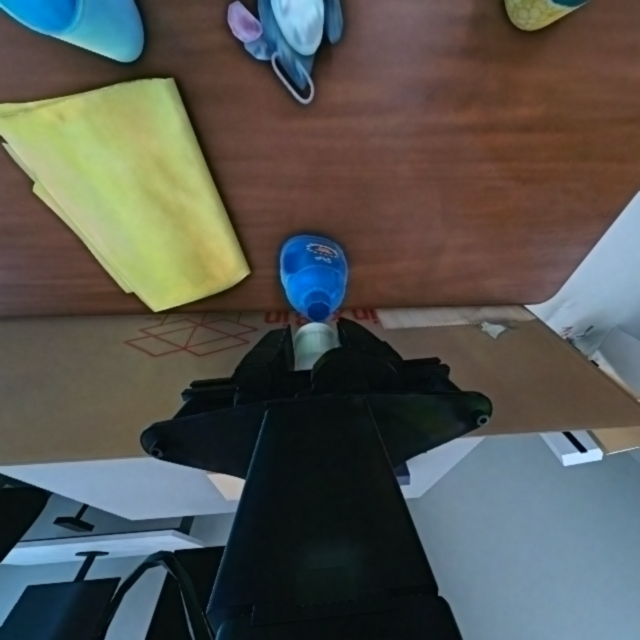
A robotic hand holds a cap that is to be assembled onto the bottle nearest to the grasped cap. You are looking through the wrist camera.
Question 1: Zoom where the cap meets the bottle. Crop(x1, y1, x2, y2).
crop(270, 260, 400, 390)
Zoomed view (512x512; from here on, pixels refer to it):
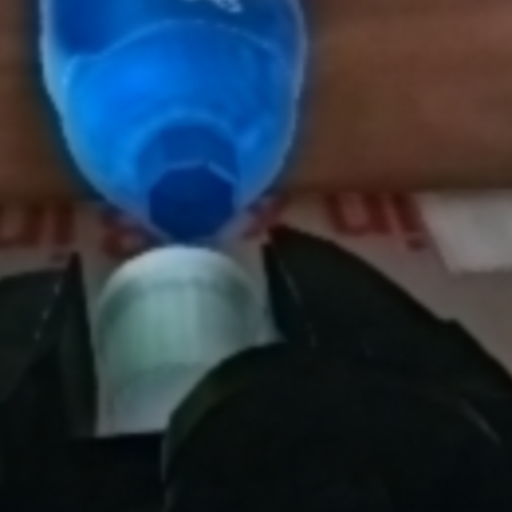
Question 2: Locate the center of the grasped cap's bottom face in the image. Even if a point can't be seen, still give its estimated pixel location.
(179, 312)
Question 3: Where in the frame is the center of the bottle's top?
(191, 203)
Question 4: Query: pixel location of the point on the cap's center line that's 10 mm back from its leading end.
(182, 354)
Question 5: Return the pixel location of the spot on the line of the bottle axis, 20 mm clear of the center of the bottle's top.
(197, 271)
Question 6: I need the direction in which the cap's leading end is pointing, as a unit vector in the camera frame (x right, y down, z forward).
[-0.06, -0.53, 0.84]
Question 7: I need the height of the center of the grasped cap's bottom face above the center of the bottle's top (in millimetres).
31.7 mm
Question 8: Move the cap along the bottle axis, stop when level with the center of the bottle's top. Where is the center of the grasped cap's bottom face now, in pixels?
(172, 197)
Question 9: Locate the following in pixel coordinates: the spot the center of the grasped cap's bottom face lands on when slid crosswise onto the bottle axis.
(202, 319)
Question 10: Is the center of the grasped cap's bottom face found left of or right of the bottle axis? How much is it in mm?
left, 3.5 mm
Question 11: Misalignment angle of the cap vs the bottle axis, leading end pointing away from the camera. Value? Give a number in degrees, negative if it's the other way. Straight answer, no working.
5
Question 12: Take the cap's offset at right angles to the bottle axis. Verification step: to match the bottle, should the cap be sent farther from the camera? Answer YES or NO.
YES
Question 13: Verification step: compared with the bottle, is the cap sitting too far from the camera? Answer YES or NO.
NO
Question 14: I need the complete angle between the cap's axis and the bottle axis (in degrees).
5°
